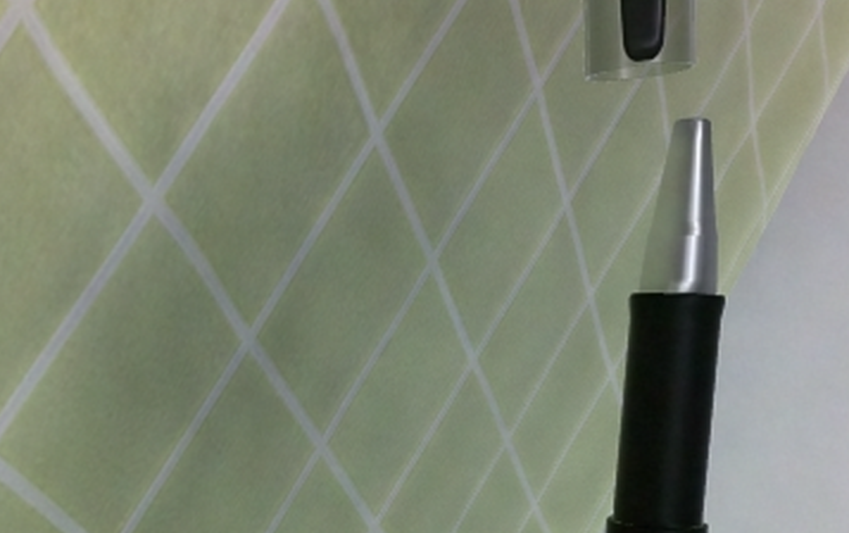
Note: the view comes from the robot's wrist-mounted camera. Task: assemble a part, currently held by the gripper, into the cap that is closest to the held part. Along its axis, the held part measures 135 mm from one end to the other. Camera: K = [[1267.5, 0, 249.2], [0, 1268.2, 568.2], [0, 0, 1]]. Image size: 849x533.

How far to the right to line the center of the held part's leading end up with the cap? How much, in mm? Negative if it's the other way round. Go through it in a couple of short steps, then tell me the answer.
Leading end at x=692, y=119, cap at x=640, y=72
Gap along the axis ≈ 4.6 mm
Pushed straight in, it lands at x=692, y=65
Its miss has a component of 52.7 px to the right
Scale that way ≈ 11.79 px/mm
Offset = 52.7 / 11.79 = 4.5 mm
Final answer: -4.5
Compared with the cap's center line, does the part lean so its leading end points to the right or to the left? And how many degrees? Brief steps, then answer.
Leading end at x=692, y=119
30 mm back along its center line: x=662, y=451
If it were straight, that would be at x=694, y=449
The difference has a component of 31.6 px to the left
At about 11.07 px/mm, that's 31.6 / 11.07 = 2.9 mm
Its back end leans asin(2.9 / 30) = 6° that way, so its leading end points to the right
Final answer: right, 6°
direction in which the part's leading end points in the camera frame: [0.02, -0.98, -0.20]
